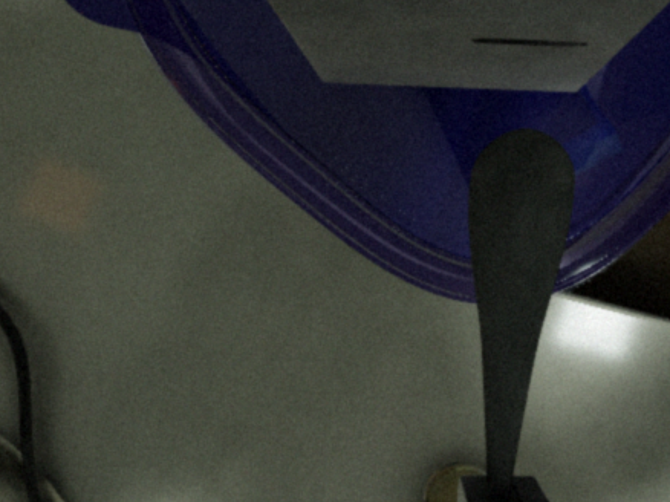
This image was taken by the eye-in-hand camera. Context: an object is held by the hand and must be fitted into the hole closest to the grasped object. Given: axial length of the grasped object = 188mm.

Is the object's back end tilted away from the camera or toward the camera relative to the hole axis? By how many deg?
4° away

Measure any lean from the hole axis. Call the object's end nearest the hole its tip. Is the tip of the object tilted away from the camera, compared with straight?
No

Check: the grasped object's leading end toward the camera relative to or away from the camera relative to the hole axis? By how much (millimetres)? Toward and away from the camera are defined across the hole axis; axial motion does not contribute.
5 mm toward

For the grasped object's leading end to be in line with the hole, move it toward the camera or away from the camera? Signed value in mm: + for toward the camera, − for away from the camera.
-5

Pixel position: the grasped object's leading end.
[526, 128]

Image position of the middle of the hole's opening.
[529, 42]

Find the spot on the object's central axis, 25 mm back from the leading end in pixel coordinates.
[516, 254]

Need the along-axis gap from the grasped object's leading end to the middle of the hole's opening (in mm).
17

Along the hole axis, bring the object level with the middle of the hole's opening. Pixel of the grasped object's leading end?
[534, 34]

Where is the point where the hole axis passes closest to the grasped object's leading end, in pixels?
[522, 132]
